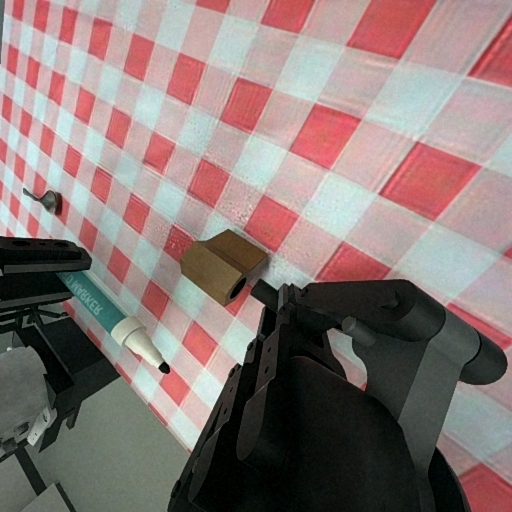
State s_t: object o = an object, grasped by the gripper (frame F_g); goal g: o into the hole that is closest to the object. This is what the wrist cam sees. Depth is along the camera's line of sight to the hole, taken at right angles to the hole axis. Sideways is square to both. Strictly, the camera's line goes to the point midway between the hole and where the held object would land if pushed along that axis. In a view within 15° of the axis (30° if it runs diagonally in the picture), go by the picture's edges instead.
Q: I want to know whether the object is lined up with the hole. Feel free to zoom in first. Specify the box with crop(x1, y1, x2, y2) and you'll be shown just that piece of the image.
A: crop(200, 230, 300, 330)
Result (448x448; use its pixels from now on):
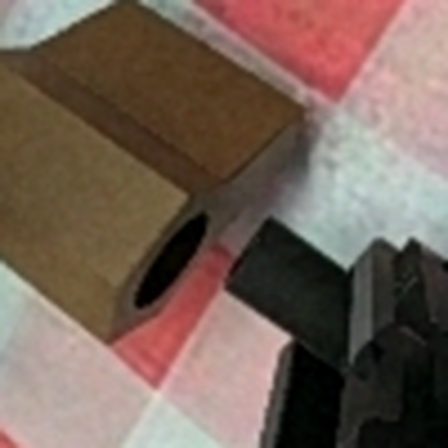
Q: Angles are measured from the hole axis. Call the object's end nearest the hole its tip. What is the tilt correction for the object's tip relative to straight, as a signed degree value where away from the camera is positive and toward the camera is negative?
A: +16°
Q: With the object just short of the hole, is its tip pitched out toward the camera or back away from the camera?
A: Out toward the camera
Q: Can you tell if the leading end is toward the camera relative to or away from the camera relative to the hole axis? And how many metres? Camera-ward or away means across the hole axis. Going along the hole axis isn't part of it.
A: Can't tell exactly from this view: probably between 0.0140 m toward and 0.0010 m toward. I'd look again from closer, or from another side.
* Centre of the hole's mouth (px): (172, 261)
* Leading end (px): (246, 251)
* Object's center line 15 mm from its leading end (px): (318, 302)
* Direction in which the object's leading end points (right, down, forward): [-0.82, -0.58, 0.01]
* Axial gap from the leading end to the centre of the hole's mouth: 0.0107 m
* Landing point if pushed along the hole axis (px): (196, 215)
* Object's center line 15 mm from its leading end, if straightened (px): (319, 303)
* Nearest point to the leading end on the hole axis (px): (220, 296)
